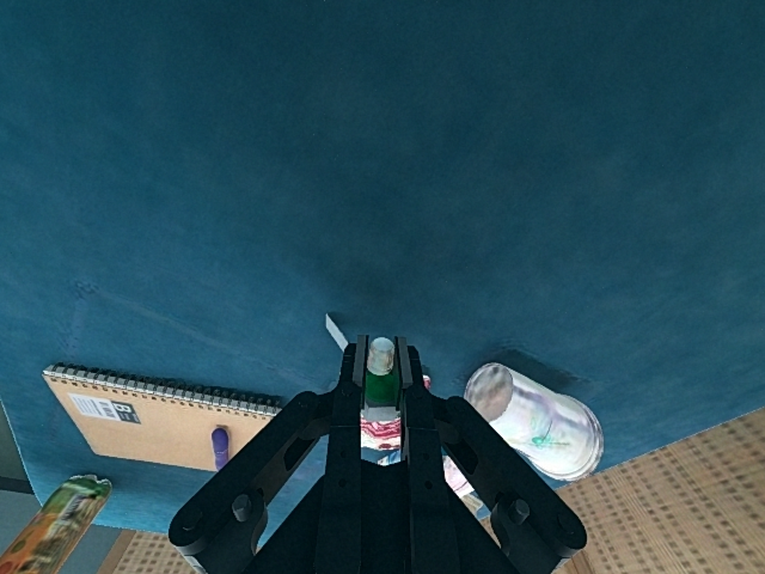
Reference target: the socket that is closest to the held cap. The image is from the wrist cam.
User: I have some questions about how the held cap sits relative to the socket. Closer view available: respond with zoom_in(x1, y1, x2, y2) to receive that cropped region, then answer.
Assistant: zoom_in(320, 310, 440, 430)
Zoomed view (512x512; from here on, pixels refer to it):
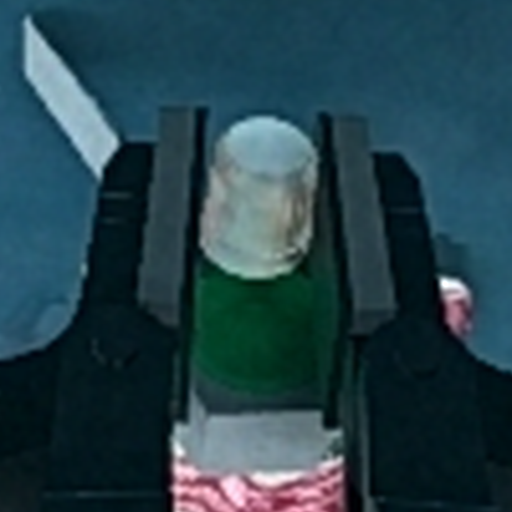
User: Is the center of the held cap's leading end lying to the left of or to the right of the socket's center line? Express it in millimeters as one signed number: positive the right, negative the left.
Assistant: -3.0
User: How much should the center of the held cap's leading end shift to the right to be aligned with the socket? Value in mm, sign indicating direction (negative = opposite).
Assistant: 3.0
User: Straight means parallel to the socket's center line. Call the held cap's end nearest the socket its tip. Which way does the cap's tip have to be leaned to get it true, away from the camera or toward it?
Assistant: Away
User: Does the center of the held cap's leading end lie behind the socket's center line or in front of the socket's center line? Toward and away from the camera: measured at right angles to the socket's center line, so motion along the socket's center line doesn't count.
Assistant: behind
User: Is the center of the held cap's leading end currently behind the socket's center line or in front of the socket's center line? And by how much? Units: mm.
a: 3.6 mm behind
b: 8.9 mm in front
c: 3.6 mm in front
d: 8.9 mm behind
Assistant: d
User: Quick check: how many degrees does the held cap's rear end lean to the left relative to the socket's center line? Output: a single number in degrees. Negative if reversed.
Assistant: 0
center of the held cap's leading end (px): [254, 236]
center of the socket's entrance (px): [261, 318]
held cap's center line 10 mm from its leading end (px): [262, 186]
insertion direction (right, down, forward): [-0.11, 0.81, 0.57]
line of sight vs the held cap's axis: 44°
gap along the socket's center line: 6.6 mm
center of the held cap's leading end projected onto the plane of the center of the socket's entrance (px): [249, 264]
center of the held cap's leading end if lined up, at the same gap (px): [266, 290]
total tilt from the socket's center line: 5°
